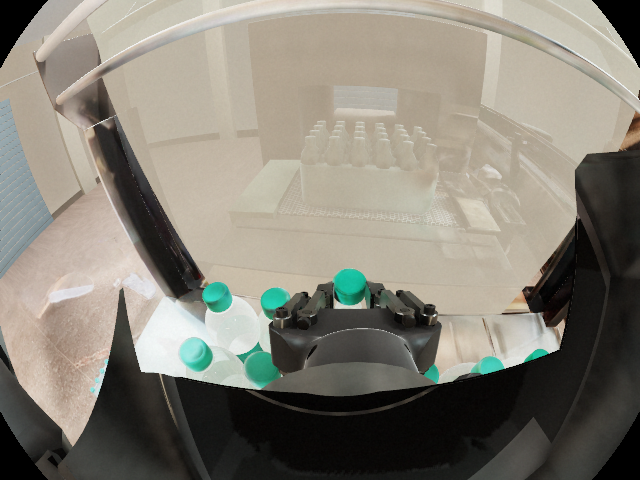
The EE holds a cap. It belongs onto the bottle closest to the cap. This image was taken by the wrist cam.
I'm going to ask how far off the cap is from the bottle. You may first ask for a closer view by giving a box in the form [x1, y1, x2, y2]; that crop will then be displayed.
[290, 240, 390, 340]
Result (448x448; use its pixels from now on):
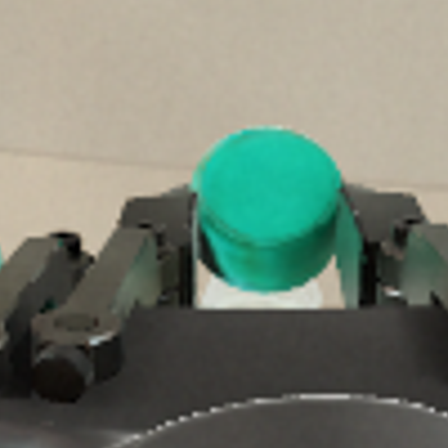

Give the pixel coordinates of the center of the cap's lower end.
(265, 231)

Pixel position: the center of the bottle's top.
(262, 295)

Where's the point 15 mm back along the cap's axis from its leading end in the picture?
(267, 190)

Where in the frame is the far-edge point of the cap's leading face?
(270, 172)

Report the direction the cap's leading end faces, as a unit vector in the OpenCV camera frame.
[0.06, 0.71, 0.70]

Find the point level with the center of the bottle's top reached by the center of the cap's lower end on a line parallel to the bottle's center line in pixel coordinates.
(262, 268)

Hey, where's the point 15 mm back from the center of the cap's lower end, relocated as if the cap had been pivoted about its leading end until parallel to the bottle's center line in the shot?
(269, 184)

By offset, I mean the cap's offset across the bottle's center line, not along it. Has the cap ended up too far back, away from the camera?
Yes

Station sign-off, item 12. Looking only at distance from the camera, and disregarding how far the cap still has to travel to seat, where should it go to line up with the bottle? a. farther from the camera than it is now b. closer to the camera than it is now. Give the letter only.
b

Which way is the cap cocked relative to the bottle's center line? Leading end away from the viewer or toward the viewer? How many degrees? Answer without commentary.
away, 5 degrees

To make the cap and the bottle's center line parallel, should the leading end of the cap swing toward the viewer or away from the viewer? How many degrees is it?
toward, 5 degrees

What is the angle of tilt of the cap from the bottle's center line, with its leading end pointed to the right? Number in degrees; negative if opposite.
+1

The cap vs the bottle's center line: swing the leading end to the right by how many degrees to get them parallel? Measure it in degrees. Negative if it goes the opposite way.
-1
